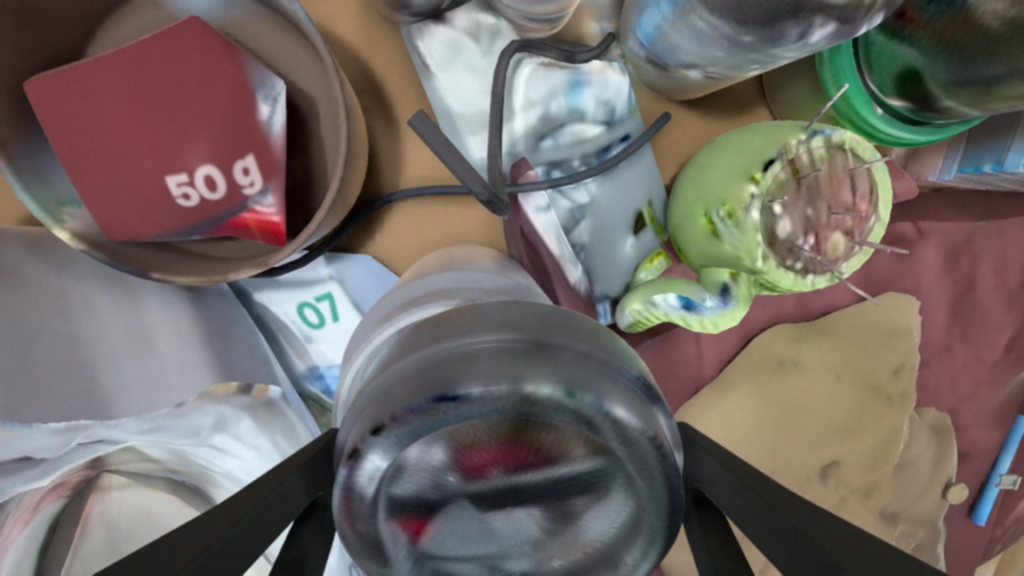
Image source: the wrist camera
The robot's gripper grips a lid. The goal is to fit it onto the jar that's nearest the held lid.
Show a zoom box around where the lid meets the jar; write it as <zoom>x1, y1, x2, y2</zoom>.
<zoom>270, 46, 800, 576</zoom>
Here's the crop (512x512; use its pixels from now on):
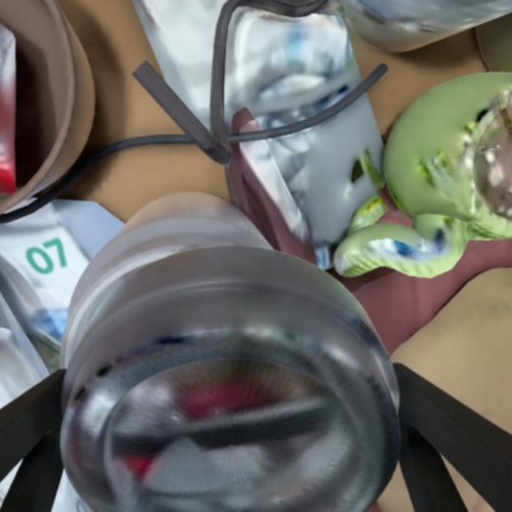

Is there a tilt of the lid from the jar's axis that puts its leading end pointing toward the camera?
yes

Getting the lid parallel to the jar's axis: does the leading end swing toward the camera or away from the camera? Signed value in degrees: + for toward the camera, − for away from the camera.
-12

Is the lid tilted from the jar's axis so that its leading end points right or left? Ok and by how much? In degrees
right, 5°

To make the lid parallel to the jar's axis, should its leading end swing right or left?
left

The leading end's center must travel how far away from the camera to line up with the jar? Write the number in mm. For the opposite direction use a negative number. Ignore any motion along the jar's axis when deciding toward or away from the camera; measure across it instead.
4
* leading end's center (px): [230, 374]
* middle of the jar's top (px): [187, 366]
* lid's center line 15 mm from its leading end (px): [230, 417]
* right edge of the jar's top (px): [310, 354]
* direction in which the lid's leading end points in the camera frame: [-0.01, -0.41, 0.91]
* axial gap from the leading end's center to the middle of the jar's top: 13 mm
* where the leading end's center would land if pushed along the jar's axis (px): [227, 351]
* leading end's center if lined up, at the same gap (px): [187, 390]
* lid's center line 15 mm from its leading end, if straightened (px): [236, 406]
